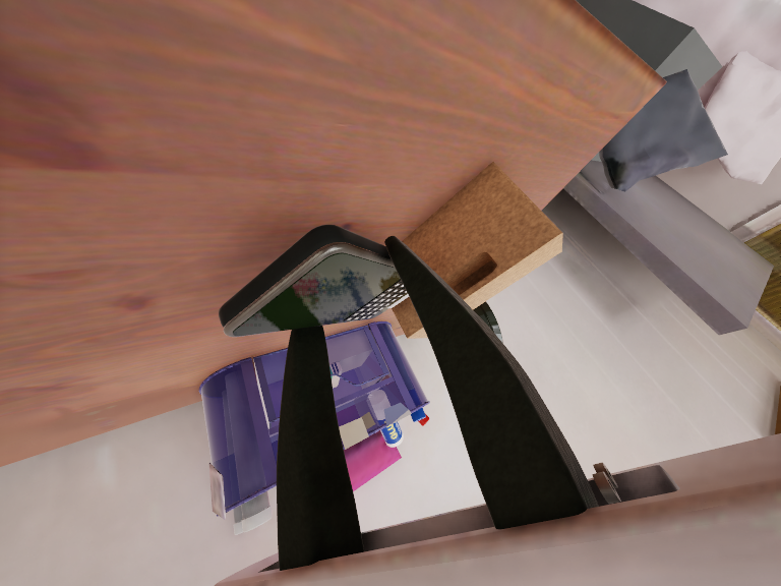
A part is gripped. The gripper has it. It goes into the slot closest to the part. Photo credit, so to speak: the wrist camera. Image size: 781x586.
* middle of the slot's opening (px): [453, 286]
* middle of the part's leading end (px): [401, 292]
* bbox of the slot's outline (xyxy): [415, 253, 495, 316]
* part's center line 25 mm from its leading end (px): [382, 291]
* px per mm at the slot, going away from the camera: 1.5
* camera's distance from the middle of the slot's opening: 17.4 cm
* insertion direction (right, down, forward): [0.54, 0.13, 0.83]
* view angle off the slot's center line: 21 deg
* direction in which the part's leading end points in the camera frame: [0.49, 0.02, 0.87]
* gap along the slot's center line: 9.5 mm
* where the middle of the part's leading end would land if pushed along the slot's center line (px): [407, 294]
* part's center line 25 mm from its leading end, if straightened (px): [380, 287]
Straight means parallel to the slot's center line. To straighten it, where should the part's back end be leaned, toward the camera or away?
It should be leaned away from the camera.
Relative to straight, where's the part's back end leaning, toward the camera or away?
It's leaning toward the camera.
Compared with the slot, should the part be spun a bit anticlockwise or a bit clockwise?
anticlockwise
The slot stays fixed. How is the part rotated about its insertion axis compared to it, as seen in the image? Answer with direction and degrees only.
clockwise 3 degrees
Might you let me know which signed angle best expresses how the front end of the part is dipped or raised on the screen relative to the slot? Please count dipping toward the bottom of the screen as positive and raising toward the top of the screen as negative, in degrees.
-5°
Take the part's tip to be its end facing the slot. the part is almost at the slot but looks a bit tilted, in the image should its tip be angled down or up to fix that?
its tip should be angled down.
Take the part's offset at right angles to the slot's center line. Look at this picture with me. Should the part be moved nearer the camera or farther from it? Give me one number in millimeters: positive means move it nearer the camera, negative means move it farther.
+29.9 mm
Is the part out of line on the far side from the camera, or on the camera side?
On the far side from the camera, 29.9 mm.
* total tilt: 7 deg
